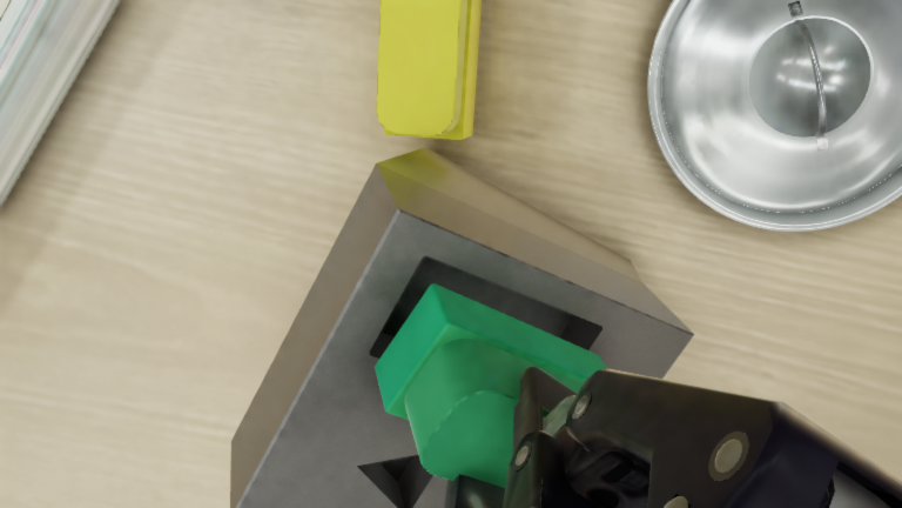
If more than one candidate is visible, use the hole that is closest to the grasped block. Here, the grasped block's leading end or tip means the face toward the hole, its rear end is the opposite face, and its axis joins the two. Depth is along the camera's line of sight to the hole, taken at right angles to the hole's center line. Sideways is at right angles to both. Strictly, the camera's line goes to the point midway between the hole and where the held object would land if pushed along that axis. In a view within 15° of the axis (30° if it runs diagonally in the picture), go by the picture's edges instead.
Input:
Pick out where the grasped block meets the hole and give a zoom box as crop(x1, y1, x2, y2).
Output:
crop(230, 8, 730, 508)
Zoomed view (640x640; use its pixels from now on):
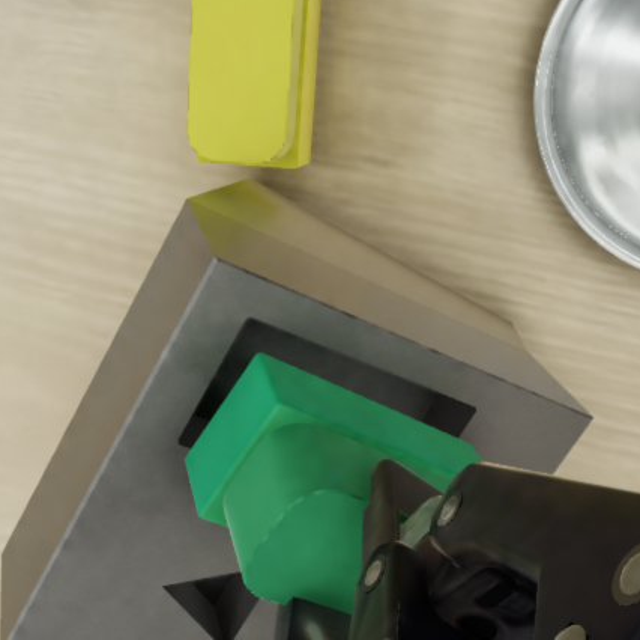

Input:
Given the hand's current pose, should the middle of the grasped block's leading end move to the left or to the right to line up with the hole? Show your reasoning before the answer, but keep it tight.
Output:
Leading end at x=334, y=452, hole at x=333, y=425
Gap along the axis ≈ 9.6 mm
Pushed straight in, it lands at x=322, y=429
Its miss has a component of 11.6 px to the left
Scale that way ≈ 4.19 px/mm
Offset = 11.6 / 4.19 = 2.8 mm
=> right

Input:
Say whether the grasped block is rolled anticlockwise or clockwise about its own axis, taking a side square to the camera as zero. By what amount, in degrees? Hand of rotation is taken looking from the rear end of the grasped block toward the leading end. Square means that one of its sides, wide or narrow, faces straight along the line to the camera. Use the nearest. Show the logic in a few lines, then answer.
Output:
Across its leading end, its midline runs from x=297, y=501 to x=373, y=401
Square to the camera, that would run from x=272, y=481 to x=396, y=423
So it's rolled about 36° anticlockwise
=> anticlockwise, 36 deg

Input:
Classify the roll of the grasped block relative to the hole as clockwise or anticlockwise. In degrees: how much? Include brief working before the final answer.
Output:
Across its leading end, its midline runs from x=297, y=501 to x=373, y=401
Matched to the hole, that would run from x=300, y=502 to x=370, y=399
So it's rolled about 3° clockwise
=> clockwise, 3 deg

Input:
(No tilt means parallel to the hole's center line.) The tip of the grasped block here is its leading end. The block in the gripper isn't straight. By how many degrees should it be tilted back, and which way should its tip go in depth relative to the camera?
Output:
3°, tip away from the camera

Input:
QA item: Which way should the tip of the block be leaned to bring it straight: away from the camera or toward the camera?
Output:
The tip should be leaned 3° away from the camera.
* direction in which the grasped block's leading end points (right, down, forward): [-0.24, -0.50, 0.83]
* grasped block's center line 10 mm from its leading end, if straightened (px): x=348, y=478
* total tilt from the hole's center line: 4 deg
